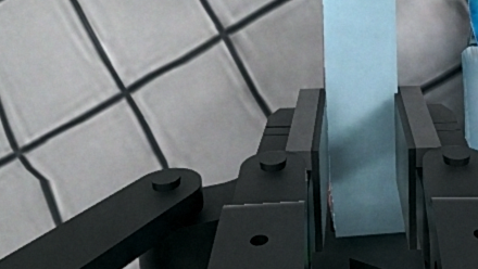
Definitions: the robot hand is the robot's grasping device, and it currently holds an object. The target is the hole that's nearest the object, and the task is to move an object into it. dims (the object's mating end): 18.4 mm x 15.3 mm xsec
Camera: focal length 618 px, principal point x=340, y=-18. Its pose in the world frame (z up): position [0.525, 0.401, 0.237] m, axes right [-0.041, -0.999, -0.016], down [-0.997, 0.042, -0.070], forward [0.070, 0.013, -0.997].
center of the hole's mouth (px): x=365, y=212
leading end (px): x=365, y=217
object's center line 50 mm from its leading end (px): x=361, y=31
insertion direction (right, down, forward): [0.04, 0.98, 0.18]
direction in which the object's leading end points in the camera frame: [0.03, 0.98, 0.20]
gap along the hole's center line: 1.4 mm
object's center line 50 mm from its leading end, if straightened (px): x=357, y=30
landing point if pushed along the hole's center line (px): x=365, y=222

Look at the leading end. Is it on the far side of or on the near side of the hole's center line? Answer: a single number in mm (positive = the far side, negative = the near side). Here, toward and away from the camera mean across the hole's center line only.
-4.3

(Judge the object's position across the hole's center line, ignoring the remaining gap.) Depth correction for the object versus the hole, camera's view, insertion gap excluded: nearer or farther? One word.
farther

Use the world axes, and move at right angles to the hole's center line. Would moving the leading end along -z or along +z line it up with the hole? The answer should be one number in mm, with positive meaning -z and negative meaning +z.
+4.1

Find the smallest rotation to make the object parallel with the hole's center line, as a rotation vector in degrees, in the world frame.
[0, 1, 1]

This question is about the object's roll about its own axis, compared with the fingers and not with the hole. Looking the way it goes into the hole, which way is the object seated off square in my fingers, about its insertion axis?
Counterclockwise

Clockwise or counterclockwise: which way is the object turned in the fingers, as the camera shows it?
counterclockwise

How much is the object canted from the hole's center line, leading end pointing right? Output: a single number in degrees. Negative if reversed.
-1

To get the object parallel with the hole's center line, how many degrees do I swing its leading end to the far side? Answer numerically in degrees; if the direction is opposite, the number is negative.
-1

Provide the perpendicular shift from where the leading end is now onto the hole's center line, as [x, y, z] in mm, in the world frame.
[1.1, -0.1, -4.1]

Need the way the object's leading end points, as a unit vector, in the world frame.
[-0.96, 0.02, -0.27]

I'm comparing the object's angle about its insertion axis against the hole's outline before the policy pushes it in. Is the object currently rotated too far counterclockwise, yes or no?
Yes.

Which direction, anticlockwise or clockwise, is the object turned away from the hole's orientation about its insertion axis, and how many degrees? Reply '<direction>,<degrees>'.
anticlockwise,6

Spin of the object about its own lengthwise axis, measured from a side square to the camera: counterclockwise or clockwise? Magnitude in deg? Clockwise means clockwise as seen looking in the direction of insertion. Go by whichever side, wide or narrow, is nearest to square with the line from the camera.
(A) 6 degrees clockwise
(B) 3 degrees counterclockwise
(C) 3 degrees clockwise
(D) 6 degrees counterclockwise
D
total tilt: 1 degree
